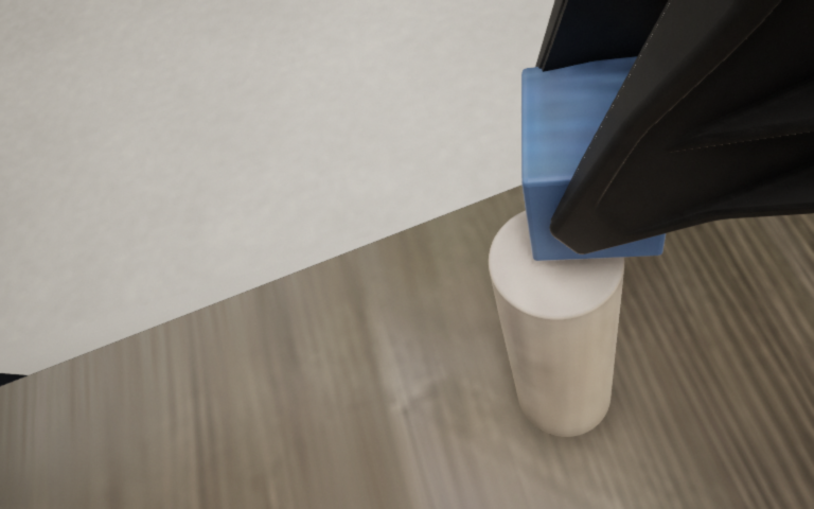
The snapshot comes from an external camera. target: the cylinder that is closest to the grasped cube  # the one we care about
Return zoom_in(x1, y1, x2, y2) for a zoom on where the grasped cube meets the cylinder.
zoom_in(404, 80, 814, 490)
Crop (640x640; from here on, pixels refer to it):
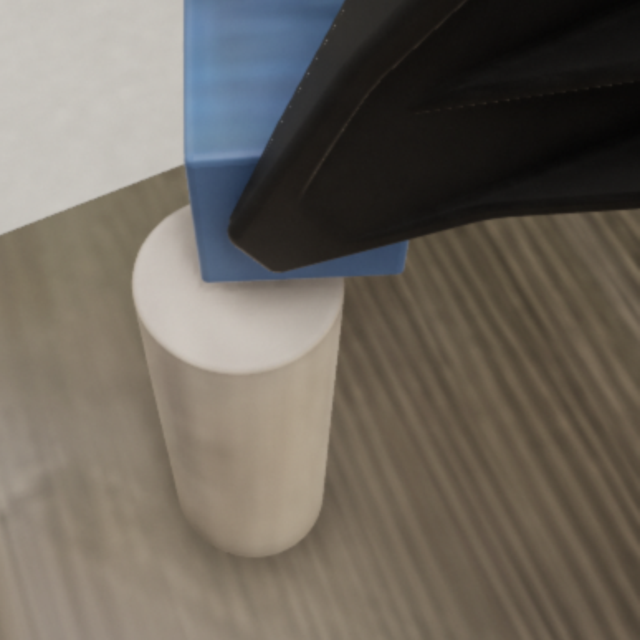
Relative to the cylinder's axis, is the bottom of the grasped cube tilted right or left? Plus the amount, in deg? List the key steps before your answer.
Bottom at x=295, y=191
20 mm back along its center line: x=294, y=104
If it were straight, that would be at x=297, y=104
The difference has a component of 2.4 px left
At about 8.01 px/mm, that's 2.4 / 8.01 = 0.3 mm
Its rear end leans asin(0.3 / 20) = 1° that way, so its bottom points right
Answer: 1 deg right
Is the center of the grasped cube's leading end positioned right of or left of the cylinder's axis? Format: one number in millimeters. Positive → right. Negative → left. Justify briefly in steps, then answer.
Bottom at x=295, y=191, cylinder at x=235, y=277
Gap along the axis ≈ 2.6 mm
Pushed straight on, it lands at x=294, y=201
Its miss has a component of 60.9 px right
Scale that way ≈ 7.11 px/mm
Offset = 60.9 / 7.11 = 8.6 mm
Answer: 8.6
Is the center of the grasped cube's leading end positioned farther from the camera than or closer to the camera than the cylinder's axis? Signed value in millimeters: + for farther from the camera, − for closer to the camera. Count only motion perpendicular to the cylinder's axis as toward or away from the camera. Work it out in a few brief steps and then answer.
Bottom at x=295, y=191, cylinder at x=235, y=277
Gap along the axis ≈ 2.6 mm
Pushed straight on, it lands at x=294, y=201
Its miss has a component of 74.5 px farther from the camera
Scale that way ≈ 5.9 px/mm
Offset = 74.5 / 5.9 = 12.6 mm
Answer: 12.6
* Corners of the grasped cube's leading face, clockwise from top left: x=198, y=117, x=384, y=102, x=405, y=276, x=200, y=285
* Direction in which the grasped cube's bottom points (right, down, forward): [0.22, 0.50, 0.83]
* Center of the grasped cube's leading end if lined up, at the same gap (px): x=234, y=268
